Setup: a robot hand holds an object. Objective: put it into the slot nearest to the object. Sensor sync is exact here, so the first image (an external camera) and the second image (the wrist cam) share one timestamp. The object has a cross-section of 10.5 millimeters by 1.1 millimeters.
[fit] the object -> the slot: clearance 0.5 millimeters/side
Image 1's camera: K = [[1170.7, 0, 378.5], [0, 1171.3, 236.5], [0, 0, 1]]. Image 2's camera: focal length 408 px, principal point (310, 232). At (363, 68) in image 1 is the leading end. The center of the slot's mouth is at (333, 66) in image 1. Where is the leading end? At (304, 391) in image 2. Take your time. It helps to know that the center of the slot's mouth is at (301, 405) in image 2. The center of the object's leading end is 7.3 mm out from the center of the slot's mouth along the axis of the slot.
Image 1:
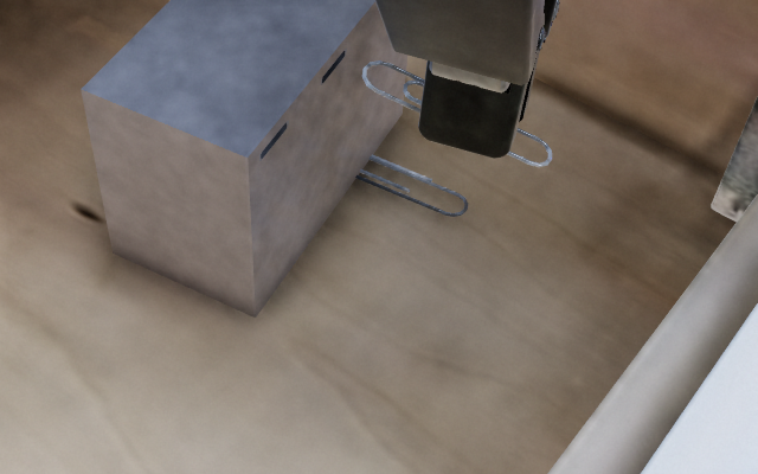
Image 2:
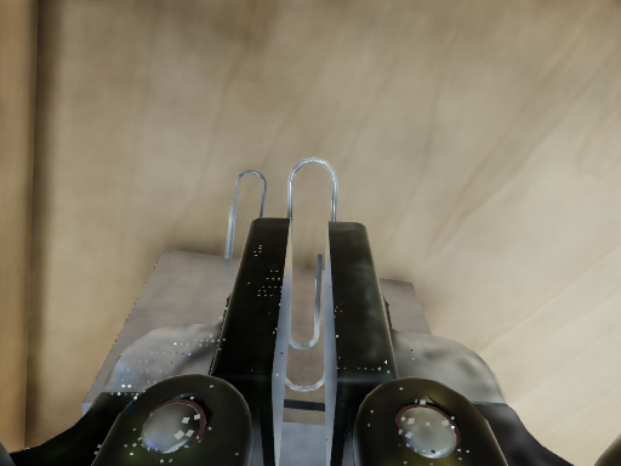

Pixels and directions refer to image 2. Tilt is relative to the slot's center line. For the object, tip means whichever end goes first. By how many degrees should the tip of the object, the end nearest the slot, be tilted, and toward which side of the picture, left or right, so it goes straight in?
11° to the left
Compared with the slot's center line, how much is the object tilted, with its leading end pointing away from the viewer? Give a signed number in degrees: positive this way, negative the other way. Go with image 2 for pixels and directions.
-12
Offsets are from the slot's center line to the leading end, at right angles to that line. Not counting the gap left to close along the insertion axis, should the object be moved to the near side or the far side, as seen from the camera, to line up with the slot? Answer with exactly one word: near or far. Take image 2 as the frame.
far
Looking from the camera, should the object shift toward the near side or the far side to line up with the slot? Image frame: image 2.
Far side
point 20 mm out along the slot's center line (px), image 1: (409, 95)
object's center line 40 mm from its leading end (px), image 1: (517, 141)
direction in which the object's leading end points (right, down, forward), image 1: [-0.91, -0.42, -0.03]
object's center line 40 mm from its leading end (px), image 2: (309, 207)
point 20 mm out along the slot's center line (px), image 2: (318, 341)
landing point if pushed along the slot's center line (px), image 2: (298, 413)
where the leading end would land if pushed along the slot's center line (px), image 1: (335, 57)
